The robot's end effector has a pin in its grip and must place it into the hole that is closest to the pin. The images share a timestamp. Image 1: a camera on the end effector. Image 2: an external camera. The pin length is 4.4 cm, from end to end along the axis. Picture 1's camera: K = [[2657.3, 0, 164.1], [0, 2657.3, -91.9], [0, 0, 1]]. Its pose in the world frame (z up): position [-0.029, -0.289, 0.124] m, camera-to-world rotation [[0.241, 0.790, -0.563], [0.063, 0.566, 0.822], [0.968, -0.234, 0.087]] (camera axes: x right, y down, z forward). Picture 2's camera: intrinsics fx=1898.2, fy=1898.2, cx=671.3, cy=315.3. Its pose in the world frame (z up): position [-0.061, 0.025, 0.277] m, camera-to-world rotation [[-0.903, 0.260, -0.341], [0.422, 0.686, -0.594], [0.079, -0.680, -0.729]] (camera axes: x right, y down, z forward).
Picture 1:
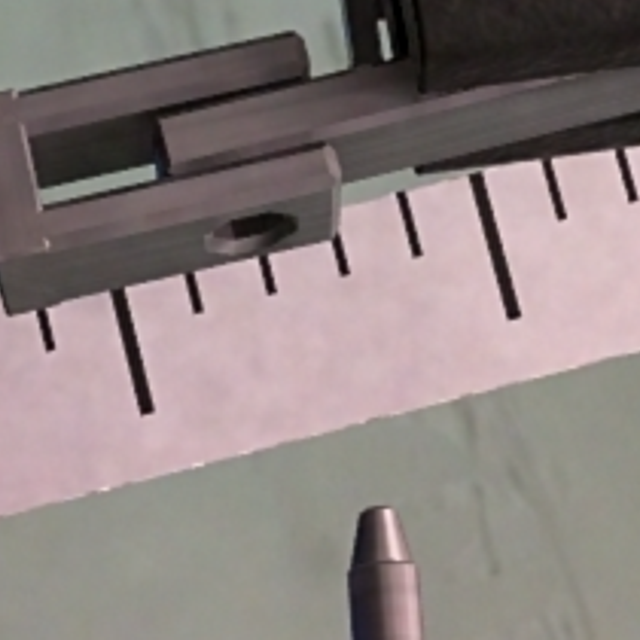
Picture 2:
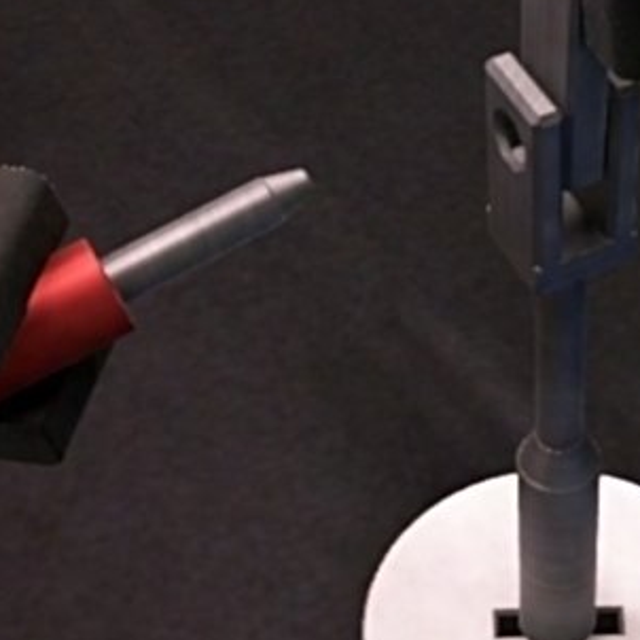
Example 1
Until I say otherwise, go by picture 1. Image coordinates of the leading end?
(378, 509)
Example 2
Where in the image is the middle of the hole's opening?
(251, 232)
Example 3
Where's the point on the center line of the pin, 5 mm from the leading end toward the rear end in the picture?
(383, 581)
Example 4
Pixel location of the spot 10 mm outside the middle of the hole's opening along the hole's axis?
(283, 358)
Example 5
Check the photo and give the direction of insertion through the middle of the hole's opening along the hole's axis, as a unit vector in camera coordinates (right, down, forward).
[-0.22, -0.85, 0.48]
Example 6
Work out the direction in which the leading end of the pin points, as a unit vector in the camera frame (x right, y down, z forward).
[-0.04, -0.89, 0.46]
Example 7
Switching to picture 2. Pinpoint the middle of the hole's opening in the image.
(509, 139)
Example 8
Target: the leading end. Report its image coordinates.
(309, 180)
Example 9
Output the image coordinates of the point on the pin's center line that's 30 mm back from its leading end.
(31, 324)
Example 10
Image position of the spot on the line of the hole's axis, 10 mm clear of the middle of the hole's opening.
(424, 170)
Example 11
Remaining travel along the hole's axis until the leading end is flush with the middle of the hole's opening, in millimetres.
22.3 mm
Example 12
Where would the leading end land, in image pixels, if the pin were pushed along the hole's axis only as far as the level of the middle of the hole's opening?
(508, 111)
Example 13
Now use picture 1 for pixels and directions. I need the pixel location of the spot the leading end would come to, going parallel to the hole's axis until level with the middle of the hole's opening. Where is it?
(300, 219)
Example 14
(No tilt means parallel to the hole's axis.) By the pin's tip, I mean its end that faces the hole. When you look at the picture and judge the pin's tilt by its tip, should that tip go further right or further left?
The tip should go further left.
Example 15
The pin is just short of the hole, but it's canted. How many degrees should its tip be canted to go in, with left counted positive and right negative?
+10°
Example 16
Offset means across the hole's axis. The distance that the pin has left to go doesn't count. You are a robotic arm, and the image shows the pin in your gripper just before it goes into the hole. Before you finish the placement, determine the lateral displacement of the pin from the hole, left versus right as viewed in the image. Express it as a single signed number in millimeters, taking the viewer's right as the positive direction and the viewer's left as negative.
+3.7 mm
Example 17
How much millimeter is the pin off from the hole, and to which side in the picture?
3.7 mm to the right
